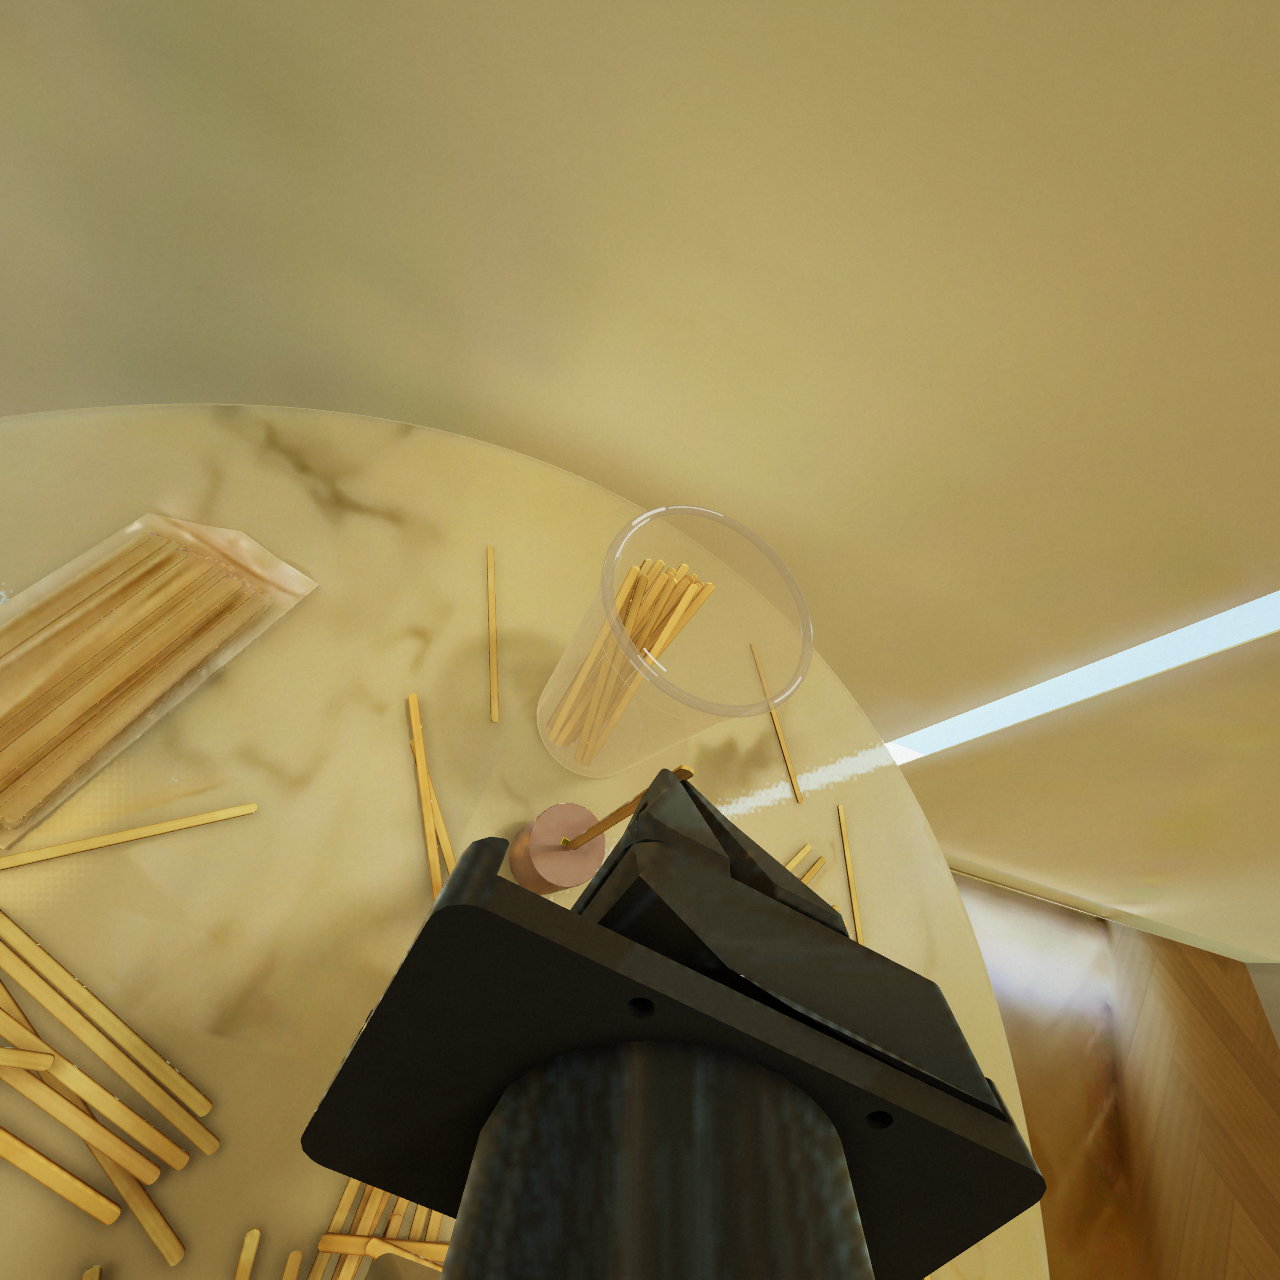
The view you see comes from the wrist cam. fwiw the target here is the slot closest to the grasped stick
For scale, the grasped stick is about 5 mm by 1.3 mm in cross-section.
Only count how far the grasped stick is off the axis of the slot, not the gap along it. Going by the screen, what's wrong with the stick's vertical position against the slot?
It's low
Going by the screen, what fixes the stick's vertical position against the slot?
Bring it higher
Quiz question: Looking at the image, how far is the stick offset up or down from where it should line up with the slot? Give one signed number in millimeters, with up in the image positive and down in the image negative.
-2 mm
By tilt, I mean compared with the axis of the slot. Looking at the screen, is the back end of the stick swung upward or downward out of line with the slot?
upward
